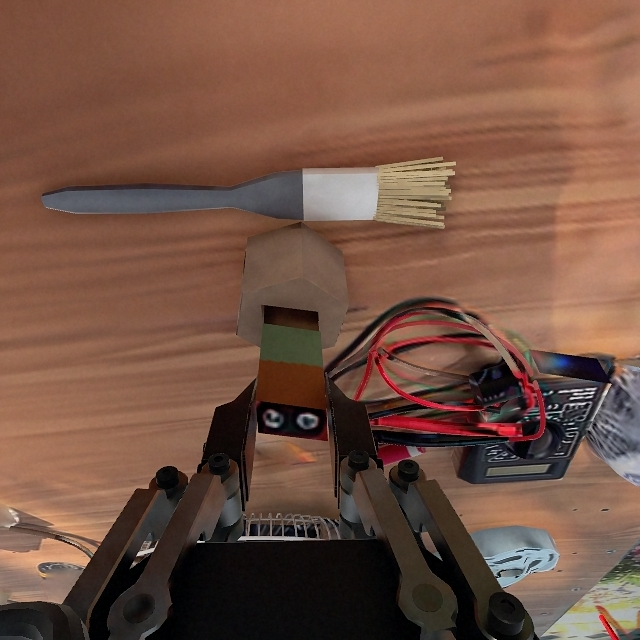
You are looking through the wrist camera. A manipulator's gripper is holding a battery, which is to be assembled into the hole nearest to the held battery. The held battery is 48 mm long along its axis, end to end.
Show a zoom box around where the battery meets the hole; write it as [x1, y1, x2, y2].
[160, 270, 390, 500]
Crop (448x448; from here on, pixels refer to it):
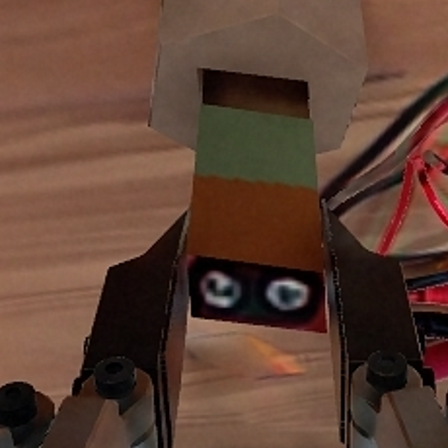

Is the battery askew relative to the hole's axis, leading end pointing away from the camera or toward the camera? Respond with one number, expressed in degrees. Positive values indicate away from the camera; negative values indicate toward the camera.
11

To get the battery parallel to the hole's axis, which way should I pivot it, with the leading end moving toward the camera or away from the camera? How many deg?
toward, 11 degrees
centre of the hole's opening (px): (256,100)
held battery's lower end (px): (259,140)
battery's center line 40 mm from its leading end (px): (259,266)
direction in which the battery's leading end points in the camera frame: [-0.04, -0.57, 0.82]
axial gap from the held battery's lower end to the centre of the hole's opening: 13 mm
